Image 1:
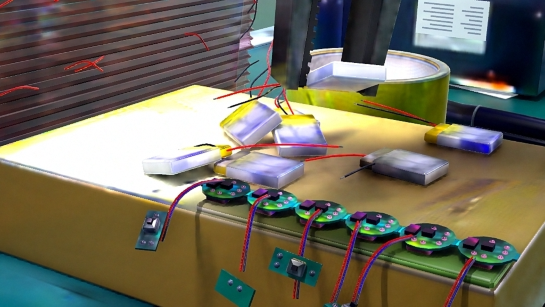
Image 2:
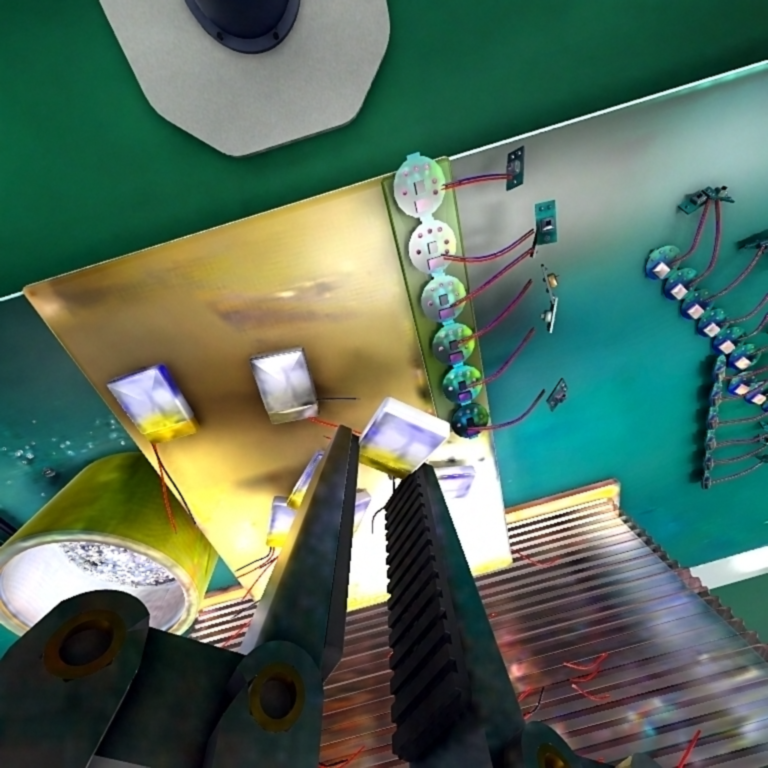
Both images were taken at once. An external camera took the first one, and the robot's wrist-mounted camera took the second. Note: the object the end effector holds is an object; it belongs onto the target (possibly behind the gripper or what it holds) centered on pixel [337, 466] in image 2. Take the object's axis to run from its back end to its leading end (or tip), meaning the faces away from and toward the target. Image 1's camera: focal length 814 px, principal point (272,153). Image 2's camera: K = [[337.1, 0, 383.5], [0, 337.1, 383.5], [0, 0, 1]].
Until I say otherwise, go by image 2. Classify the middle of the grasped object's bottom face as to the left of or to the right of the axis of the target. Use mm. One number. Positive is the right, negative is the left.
23
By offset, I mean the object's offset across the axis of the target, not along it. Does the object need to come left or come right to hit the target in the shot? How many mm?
Left, 23 mm
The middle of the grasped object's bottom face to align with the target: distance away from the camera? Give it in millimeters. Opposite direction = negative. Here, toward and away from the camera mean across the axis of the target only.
15
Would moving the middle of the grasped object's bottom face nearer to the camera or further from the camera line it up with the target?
Further
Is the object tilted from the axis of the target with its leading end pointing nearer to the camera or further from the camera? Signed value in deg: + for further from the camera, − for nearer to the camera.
-17
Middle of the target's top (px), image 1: (294,153)
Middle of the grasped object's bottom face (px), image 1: (285,97)
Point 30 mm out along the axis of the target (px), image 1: (296,82)
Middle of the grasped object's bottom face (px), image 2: (395,481)
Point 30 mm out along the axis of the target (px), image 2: (336,518)
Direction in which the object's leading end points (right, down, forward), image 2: [0.17, -0.67, 0.72]
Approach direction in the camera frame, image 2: [-0.11, -0.42, 0.90]
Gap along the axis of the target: 31 mm
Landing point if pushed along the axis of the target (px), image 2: (385,434)
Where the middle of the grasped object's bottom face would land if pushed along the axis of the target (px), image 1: (283,175)
